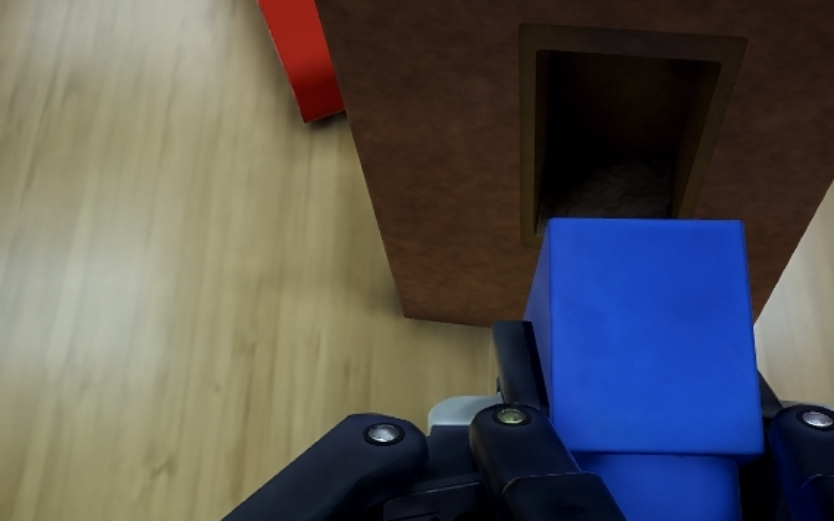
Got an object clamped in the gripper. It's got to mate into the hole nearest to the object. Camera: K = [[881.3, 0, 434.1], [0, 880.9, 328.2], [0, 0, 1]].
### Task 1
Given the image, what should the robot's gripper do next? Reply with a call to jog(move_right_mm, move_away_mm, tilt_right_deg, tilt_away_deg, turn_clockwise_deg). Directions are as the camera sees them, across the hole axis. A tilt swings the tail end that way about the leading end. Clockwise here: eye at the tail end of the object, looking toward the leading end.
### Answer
jog(-2.7, 0.7, -8, -7, -5)

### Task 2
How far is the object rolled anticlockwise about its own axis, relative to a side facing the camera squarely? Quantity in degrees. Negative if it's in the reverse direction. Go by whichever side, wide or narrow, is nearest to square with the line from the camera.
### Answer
-11

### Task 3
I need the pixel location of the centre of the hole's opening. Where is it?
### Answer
(611, 163)

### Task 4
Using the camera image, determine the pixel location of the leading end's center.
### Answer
(611, 288)

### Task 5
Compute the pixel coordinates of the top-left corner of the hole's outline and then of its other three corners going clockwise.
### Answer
(535, 48), (722, 61), (668, 249), (533, 235)

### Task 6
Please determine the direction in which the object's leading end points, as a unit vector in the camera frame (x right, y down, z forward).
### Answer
[0.02, -0.95, 0.32]

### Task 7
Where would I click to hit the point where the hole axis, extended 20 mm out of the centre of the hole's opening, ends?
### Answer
(602, 245)

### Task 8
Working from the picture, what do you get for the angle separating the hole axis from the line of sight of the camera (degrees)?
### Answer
54°

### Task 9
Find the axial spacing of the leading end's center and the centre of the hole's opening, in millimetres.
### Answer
29.8 mm

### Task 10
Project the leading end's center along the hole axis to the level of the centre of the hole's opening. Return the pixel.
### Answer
(625, 162)
